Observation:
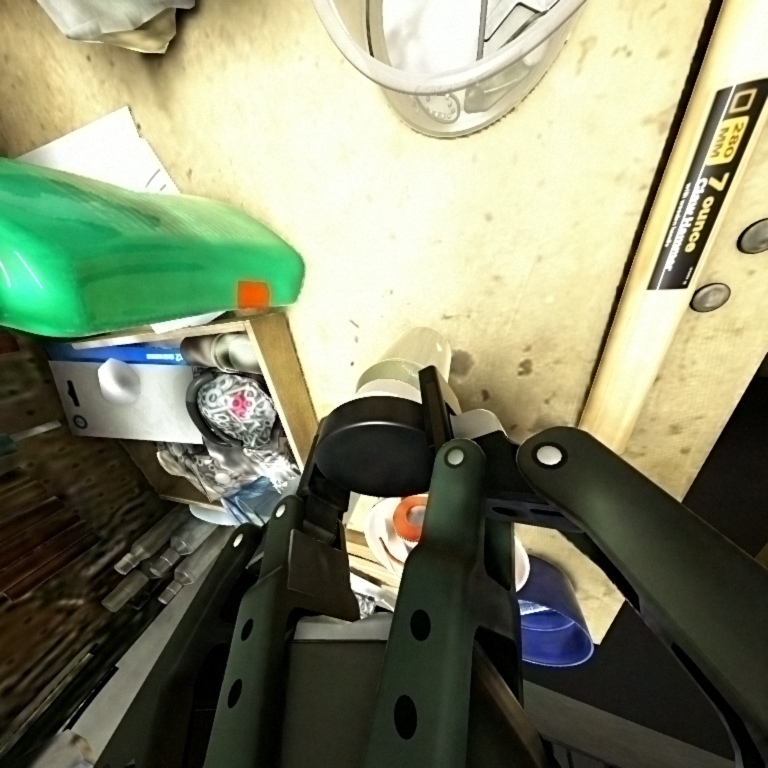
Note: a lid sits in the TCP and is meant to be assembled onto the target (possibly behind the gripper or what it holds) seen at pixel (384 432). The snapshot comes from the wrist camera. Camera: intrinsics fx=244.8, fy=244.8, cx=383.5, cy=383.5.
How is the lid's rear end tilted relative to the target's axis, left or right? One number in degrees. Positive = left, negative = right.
-17
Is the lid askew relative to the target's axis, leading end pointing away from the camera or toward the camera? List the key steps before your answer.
Leading end at x=385, y=441
10 mm back along its center line: x=383, y=464
If it were straight, that would be at x=377, y=458
The difference has a component of 3.2 px away from the camera
At about 1.97 px/mm, that's 3.2 / 1.97 = 1.6 mm
Its rear end leans asin(1.6 / 10) = 9° that way, so its leading end points toward the camera
Final answer: toward
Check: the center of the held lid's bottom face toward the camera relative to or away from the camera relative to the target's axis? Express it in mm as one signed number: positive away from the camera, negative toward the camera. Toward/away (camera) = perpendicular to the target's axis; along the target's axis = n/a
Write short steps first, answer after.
Leading end at x=385, y=441, target at x=384, y=432
Gap along the axis ≈ 9.3 mm
Pushed straight on, it lands at x=391, y=427
Its miss has a component of 7.5 px toward the camera
Scale that way ≈ 1.81 px/mm
Offset = 7.5 / 1.81 = 4.1 mm
Final answer: -4.1
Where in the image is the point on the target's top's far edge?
x=370, y=462
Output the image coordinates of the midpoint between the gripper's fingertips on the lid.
x=385, y=402
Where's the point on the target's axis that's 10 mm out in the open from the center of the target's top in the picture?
x=377, y=447
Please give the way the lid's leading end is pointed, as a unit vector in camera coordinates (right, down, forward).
[0.06, -0.66, 0.75]
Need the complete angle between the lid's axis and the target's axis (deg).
19°
